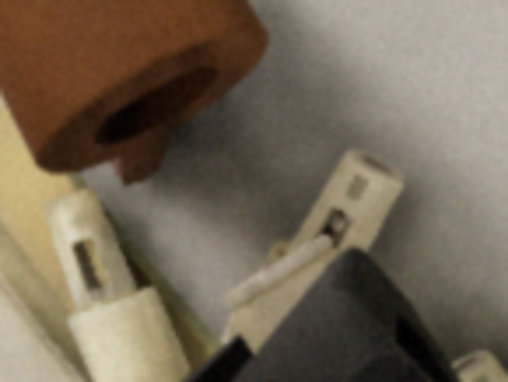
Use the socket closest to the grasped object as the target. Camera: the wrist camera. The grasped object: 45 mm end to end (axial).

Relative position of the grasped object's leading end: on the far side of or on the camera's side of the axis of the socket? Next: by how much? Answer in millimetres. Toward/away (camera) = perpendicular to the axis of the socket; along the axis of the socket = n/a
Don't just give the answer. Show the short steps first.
Leading end at (272, 264), socket at (156, 106)
Gap along the axis ≈ 29.2 mm
Pushed straight in, it lands at (172, 103)
Its miss has a component of 5.4 px away from the camera
Scale that way ≈ 1.57 px/mm
Offset = 5.4 / 1.57 = 3.4 mm
=> 3.4 mm to the far side
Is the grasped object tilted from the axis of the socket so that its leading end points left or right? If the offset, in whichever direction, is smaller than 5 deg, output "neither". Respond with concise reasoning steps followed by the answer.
Leading end at (272, 264)
10 mm back along its center line: (309, 319)
If it were straight, that would be at (309, 319)
The difference has a component of 0.1 px right
At about 6.65 px/mm, that's 0.1 / 6.65 = 0.0 mm
Its rear end leans asin(0.0 / 10) = 0° that way
=> neither
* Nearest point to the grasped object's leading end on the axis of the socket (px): (259, 272)
